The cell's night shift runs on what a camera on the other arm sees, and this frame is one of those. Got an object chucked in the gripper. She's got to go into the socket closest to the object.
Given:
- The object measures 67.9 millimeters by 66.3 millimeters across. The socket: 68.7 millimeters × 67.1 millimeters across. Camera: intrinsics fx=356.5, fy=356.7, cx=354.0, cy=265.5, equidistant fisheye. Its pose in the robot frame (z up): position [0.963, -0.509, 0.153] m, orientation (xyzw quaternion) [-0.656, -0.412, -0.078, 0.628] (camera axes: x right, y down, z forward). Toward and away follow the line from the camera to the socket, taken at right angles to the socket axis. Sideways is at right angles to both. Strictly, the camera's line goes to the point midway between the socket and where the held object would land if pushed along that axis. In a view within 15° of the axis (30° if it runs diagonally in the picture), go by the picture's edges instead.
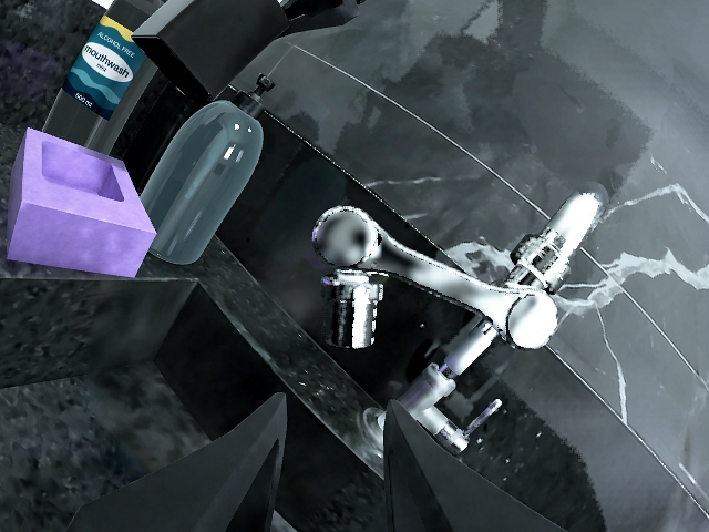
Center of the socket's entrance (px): (80,169)
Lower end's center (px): (169,66)
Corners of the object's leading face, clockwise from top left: (128,35), (158,35), (216,102), (178,89)
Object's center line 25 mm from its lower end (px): (193,43)
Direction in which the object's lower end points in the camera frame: [-0.58, 0.81, -0.11]
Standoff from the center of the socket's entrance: 97.3 mm
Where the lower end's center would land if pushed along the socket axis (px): (105,177)
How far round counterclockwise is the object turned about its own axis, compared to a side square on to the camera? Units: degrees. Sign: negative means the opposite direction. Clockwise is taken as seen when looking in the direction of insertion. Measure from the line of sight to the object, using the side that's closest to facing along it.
20.9
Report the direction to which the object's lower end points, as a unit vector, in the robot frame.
[0.18, -0.25, -0.95]
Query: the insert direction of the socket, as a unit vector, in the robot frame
[0.00, 0.00, -1.00]
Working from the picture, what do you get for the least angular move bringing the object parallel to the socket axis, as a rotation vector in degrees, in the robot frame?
[15, 11, 0]
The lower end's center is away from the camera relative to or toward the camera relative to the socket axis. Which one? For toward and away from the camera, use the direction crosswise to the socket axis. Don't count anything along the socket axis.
Away
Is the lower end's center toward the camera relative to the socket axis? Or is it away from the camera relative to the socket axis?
Away
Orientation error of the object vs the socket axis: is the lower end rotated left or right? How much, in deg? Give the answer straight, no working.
10.1° left
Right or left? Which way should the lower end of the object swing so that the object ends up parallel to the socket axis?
Right
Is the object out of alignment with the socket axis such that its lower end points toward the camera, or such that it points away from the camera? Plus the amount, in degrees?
15.0° toward
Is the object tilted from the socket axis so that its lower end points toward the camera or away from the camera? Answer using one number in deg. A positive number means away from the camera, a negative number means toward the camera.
-15.0
